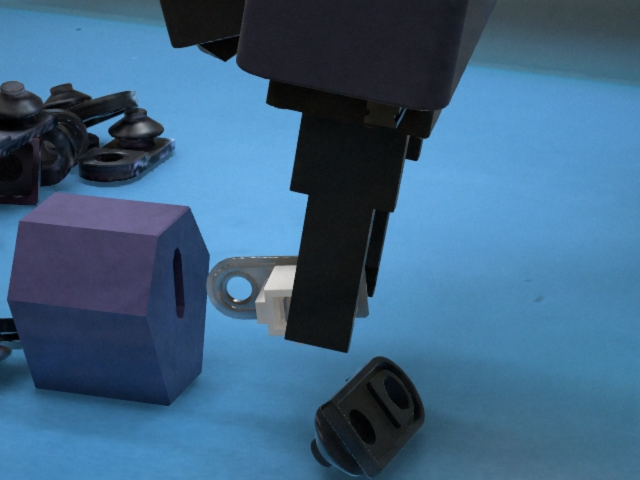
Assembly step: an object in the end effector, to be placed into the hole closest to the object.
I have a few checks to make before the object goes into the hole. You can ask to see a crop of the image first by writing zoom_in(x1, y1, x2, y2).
zoom_in(100, 140, 440, 480)
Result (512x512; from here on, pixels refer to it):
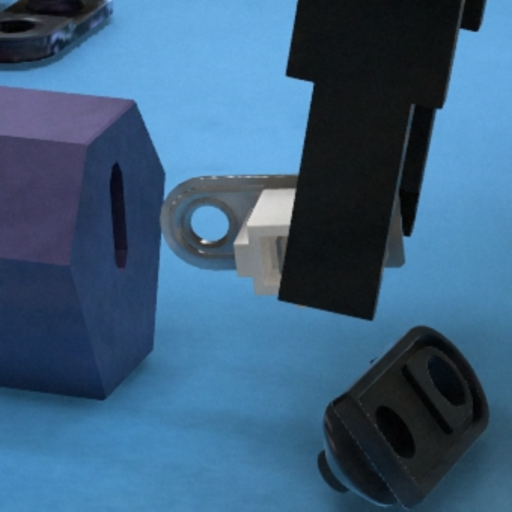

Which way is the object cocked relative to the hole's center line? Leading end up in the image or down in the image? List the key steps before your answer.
Leading end at (160, 224)
30 mm back along its center line: (336, 221)
If it were straight, that would be at (327, 243)
The difference has a component of 23.7 px up in the image
At about 6.05 px/mm, that's 23.7 / 6.05 = 3.9 mm
Its back end leans asin(3.9 / 30) = 7° that way, so its leading end points down in the image
Final answer: down

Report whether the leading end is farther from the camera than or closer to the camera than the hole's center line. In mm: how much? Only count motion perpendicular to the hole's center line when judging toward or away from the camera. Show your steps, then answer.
Leading end at (160, 224), hole at (118, 217)
Gap along the axis ≈ 7.8 mm
Pushed straight in, it lands at (118, 219)
Its miss has a component of 0.2 px farther from the camera
Scale that way ≈ 2.37 px/mm
Offset = 0.2 / 2.37 = 0.1 mm
Final answer: 0.1 mm farther

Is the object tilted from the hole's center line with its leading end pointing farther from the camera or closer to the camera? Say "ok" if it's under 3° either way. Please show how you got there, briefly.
If it were straight, the object would be seen about 67° from end-on
It's seen about 76° from end-on
Its back end leans 76 - 67 = 9° farther from the camera, so its leading end points closer to the camera
Final answer: closer
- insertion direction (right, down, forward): [-0.93, -0.10, 0.35]
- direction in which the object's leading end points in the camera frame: [-0.98, 0.02, 0.20]
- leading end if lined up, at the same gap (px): (161, 222)
